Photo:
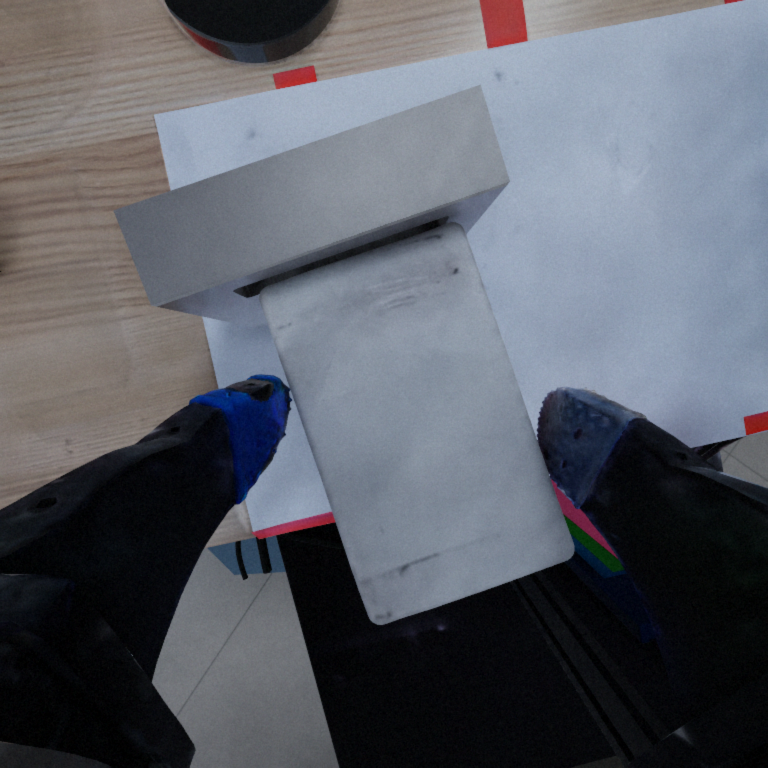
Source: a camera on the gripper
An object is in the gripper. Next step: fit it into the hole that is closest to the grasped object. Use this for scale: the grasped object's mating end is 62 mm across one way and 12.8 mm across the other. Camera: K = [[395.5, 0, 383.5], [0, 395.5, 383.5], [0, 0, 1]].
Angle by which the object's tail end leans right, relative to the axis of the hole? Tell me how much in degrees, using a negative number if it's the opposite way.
0

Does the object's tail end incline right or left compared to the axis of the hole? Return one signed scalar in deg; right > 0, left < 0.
0

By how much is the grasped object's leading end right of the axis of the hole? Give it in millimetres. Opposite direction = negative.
+4.7

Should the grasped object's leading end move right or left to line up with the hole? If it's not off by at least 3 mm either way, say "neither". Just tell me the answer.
Left

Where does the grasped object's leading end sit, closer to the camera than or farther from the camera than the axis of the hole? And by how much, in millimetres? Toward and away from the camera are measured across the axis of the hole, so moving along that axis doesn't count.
Farther, 0.2 mm

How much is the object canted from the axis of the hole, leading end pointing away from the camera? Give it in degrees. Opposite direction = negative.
+5

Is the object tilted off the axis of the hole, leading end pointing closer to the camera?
No
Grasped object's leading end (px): [359, 258]
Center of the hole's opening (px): [342, 259]
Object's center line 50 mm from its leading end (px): [414, 417]
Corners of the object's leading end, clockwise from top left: [255, 286], [460, 216], [452, 233], [268, 296]
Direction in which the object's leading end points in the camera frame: [-0.33, -0.95, 0.00]
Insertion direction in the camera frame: [-0.33, -0.94, -0.09]
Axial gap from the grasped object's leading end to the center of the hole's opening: 1.4 mm
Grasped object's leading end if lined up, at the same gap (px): [344, 263]
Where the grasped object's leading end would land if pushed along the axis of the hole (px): [357, 253]
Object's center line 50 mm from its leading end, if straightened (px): [413, 415]
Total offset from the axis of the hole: 4.7 mm
